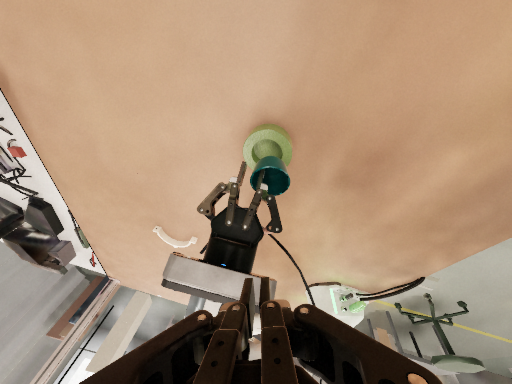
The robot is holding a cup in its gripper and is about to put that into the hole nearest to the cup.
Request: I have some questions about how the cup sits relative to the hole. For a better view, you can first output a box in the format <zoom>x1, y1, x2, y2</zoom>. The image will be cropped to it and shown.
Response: <zoom>220, 110, 320, 210</zoom>
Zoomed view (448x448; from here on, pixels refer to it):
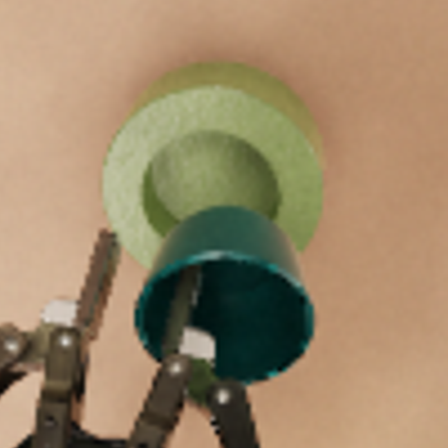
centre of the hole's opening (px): (209, 198)
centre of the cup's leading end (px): (227, 250)
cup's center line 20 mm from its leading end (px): (226, 282)
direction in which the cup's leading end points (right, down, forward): [0.09, -0.71, 0.70]
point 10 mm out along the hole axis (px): (206, 209)
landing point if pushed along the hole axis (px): (236, 210)
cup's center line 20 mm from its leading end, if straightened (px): (222, 277)
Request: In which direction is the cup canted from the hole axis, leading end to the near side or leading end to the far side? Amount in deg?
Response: 5.7° to the near side
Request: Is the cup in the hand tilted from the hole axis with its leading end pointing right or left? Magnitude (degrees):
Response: 5.4° left
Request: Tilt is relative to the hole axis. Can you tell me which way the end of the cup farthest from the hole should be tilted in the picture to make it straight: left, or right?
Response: Left
